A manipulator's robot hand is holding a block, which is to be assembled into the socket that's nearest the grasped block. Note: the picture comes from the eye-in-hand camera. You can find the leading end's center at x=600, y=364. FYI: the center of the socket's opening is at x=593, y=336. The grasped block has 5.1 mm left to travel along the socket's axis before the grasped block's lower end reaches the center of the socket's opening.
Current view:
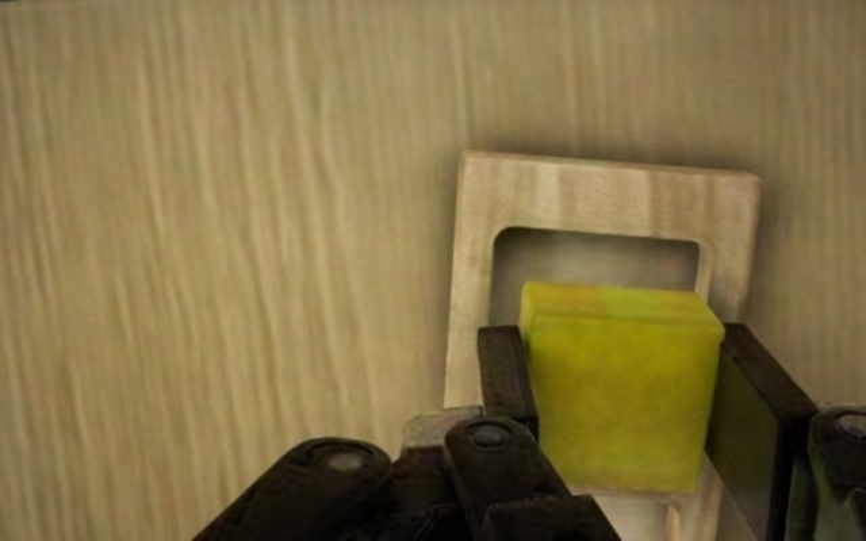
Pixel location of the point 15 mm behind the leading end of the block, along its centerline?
x=615, y=401
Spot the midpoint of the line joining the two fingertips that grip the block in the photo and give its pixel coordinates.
x=605, y=373
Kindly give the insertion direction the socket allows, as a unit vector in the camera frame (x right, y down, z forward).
[0.08, -0.19, 0.98]
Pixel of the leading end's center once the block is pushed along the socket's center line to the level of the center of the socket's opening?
x=597, y=356
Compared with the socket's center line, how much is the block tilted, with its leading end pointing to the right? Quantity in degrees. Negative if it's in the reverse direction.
-2
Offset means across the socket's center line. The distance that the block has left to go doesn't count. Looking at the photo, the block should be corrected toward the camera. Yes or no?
Yes
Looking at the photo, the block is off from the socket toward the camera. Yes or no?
No
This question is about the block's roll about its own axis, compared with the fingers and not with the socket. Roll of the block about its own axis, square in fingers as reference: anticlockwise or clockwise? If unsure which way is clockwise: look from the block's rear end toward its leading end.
clockwise
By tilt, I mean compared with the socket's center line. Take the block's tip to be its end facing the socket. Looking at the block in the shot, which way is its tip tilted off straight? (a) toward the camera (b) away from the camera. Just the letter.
a
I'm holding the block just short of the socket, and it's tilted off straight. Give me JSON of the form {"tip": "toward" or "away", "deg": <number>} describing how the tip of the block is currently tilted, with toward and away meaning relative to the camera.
{"tip": "toward", "deg": 9}
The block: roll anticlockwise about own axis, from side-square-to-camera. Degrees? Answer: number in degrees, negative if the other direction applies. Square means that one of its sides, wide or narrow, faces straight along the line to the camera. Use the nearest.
-28
